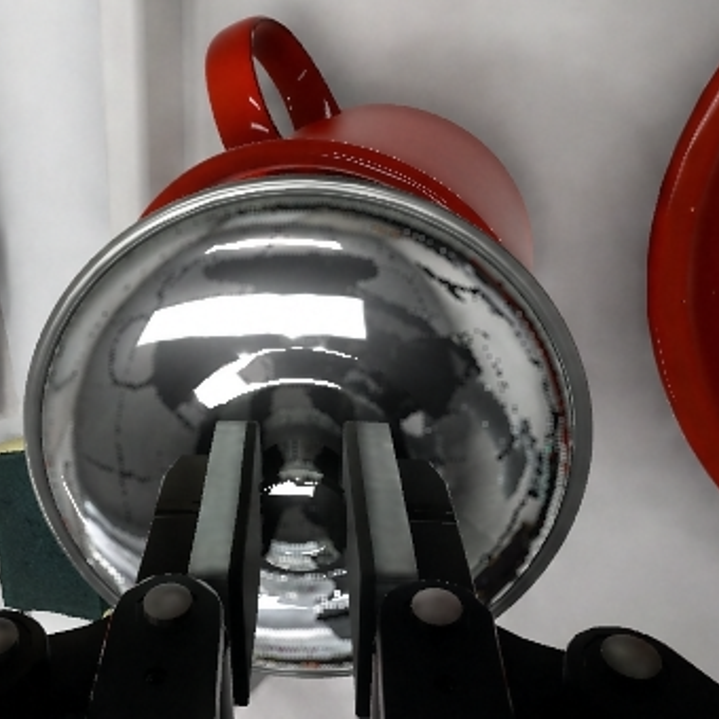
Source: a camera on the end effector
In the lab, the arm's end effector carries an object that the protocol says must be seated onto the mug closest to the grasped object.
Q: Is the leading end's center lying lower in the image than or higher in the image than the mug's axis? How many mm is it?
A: 0.0 mm
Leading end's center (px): (299,444)
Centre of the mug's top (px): (304,357)
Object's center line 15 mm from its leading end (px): (299,494)
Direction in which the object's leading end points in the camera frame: [0.08, -0.33, 0.94]
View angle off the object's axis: 30°
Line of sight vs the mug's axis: 29°
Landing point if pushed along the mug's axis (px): (346,364)
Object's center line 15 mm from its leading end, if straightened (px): (272,490)
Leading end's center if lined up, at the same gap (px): (250,435)
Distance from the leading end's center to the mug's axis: 9.0 mm
